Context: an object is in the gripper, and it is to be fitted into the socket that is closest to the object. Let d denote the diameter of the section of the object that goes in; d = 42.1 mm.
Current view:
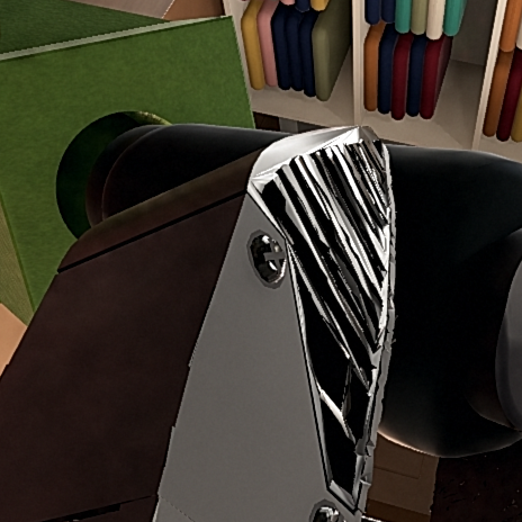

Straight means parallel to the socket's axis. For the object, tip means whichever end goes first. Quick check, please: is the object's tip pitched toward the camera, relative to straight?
Yes

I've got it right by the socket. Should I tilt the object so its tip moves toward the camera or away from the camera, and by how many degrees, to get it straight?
Tip away from the camera, 3°

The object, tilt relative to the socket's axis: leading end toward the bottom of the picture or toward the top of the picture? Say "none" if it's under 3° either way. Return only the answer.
none

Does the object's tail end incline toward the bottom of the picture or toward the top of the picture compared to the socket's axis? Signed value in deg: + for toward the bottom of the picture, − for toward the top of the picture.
1

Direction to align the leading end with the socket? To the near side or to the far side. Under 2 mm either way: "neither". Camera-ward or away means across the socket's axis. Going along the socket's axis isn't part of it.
far side

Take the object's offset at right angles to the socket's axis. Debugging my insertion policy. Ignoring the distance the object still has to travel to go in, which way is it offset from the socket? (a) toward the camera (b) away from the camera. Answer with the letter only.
a
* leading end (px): (152, 193)
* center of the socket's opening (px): (131, 185)
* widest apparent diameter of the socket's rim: 149 px
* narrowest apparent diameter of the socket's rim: 141 px
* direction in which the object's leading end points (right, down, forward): [-0.65, -0.15, 0.75]
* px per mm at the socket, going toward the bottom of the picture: 3.4
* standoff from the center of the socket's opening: 22.4 mm
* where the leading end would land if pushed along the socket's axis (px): (121, 183)
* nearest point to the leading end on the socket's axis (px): (163, 194)
